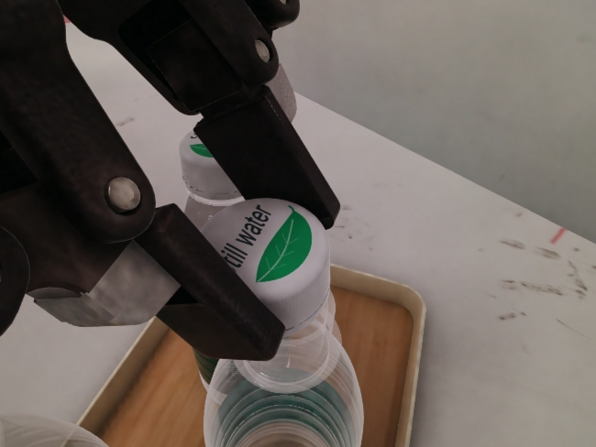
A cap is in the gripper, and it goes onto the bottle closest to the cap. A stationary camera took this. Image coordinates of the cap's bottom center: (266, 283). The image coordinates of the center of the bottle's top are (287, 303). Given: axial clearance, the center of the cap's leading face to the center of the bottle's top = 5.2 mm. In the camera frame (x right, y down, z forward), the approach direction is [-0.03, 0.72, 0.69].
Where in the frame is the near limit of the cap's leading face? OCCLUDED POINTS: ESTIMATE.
(265, 341)

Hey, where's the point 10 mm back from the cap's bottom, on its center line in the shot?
(263, 258)

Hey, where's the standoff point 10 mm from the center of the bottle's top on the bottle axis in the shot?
(287, 278)

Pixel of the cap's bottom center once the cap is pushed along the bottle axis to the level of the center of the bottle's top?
(266, 295)

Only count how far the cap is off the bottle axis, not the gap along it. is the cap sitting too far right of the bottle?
no

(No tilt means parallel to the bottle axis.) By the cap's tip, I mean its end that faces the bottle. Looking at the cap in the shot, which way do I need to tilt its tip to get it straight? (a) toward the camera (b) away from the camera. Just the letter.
a

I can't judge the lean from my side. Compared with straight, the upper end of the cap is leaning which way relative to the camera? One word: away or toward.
toward

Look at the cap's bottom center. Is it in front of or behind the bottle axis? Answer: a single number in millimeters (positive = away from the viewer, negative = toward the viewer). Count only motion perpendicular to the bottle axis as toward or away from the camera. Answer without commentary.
2.5

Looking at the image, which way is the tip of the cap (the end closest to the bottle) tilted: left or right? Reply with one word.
right
